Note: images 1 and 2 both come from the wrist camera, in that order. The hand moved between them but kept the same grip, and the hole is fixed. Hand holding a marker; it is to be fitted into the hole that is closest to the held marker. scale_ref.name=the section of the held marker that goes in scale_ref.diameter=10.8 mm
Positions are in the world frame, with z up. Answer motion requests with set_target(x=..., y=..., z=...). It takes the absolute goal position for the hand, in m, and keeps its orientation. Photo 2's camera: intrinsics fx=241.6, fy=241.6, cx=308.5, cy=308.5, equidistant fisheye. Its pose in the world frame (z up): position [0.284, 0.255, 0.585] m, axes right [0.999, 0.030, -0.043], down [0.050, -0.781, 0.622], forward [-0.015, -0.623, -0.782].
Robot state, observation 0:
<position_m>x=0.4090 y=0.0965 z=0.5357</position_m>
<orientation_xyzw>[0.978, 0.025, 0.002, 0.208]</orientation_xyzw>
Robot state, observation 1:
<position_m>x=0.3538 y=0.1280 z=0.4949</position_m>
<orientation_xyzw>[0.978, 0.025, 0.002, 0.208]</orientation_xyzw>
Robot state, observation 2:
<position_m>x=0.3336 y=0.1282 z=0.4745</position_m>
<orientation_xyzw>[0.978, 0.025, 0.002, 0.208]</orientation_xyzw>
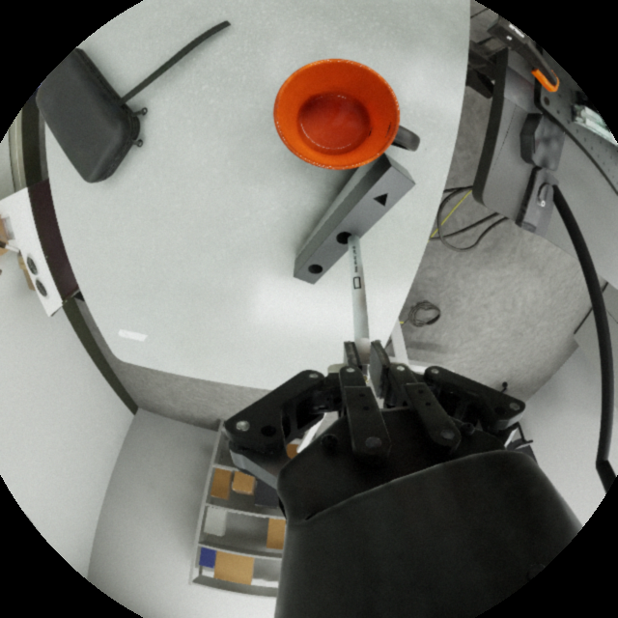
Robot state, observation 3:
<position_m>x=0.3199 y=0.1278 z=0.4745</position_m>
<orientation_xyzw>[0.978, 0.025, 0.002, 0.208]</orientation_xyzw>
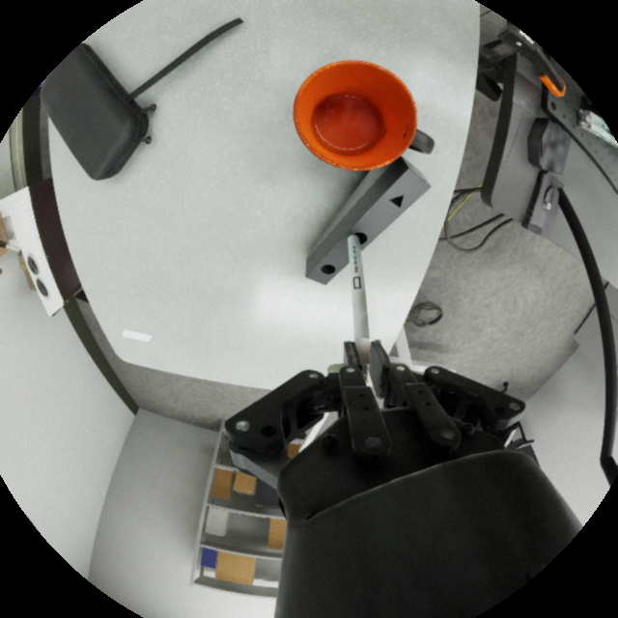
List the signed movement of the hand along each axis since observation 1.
x=-0.0339 y=-0.0002 z=-0.0204

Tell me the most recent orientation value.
[0.978, 0.025, 0.002, 0.208]

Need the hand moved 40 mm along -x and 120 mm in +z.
set_target(x=0.2799, y=0.1278, z=0.5945)
